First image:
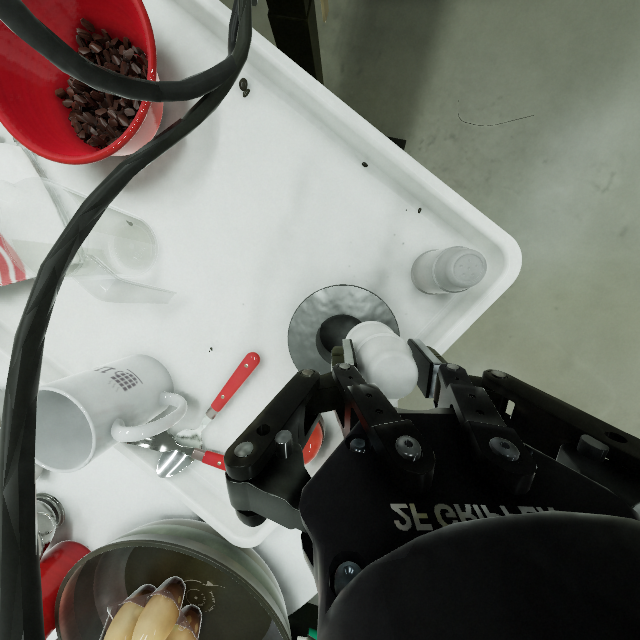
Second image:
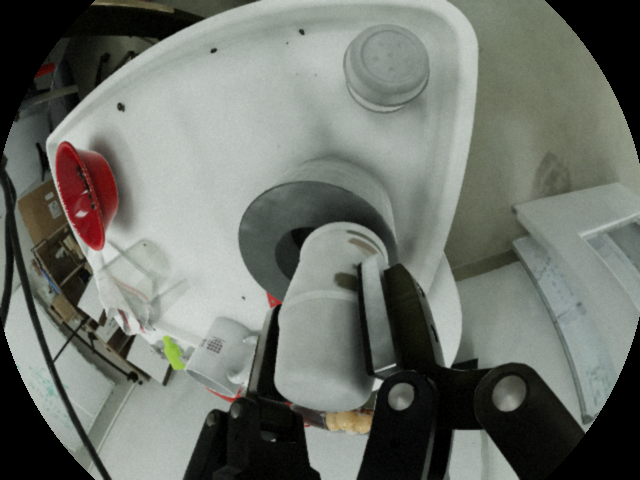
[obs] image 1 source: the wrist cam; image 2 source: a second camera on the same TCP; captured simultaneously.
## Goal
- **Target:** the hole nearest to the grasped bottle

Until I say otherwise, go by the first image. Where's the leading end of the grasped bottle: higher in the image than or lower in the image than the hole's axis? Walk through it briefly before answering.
Leading end at (370, 347), hole at (342, 341)
Gap along the axis ≈ 12.2 mm
Pushed straight in, it lands at (369, 343)
Its miss has a component of 1.7 px down in the image
Scale that way ≈ 1.13 px/mm
Offset = 1.7 / 1.13 = 1.5 mm
Answer: lower
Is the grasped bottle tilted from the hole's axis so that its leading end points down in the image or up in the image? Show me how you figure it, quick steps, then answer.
Leading end at (370, 347)
50 mm back along its center line: (385, 366)
If it were straight, that would be at (378, 368)
The difference has a component of 3.0 px up in the image
At about 1.58 px/mm, that's 3.0 / 1.58 = 1.9 mm
Its back end leans asin(1.9 / 50) = 2° that way, so its leading end points down in the image
Answer: down
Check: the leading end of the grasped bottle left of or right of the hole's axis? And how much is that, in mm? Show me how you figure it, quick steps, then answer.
Leading end at (370, 347), hole at (342, 341)
Gap along the axis ≈ 12.2 mm
Pushed straight in, it lands at (369, 343)
Its miss has a component of 27.0 px right
Scale that way ≈ 1.17 px/mm
Offset = 27.0 / 1.17 = 23.1 mm
Answer: right, 23.1 mm
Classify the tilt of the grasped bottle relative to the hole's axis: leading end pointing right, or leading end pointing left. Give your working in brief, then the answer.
Leading end at (370, 347)
50 mm back along its center line: (385, 366)
If it were straight, that would be at (378, 368)
The difference has a component of 6.7 px right
At about 1.69 px/mm, that's 6.7 / 1.69 = 4.0 mm
Its back end leans asin(4.0 / 50) = 5° that way, so its leading end points left
Answer: left
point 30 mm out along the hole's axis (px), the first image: (341, 350)
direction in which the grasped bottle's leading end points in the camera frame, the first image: [0.03, -0.11, 0.99]
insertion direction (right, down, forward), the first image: [0.11, -0.15, 0.98]
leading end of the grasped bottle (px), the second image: (343, 261)
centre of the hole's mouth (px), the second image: (312, 262)
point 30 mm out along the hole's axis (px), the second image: (298, 300)
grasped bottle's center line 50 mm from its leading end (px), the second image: (330, 346)
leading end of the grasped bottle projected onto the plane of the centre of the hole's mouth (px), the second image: (346, 247)
